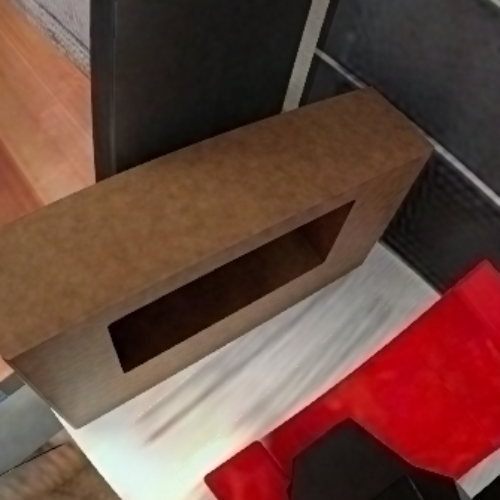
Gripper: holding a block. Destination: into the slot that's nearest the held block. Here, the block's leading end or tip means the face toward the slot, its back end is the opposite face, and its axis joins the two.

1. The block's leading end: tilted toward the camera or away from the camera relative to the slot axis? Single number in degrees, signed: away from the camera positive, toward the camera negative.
-2
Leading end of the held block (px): (345, 375)
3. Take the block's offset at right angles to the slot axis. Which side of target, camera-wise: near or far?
Near.
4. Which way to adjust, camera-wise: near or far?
Far.
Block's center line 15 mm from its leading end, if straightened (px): (396, 441)
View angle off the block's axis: 89°
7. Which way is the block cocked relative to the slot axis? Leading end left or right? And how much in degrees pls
1° left
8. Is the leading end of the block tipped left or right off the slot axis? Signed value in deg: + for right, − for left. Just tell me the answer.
-1
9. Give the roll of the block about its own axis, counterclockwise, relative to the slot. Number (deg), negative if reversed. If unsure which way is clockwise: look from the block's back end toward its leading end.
7
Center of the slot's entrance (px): (237, 287)
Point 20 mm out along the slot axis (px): (289, 358)
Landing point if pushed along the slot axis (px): (247, 247)
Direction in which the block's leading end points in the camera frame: [-0.61, -0.75, 0.25]
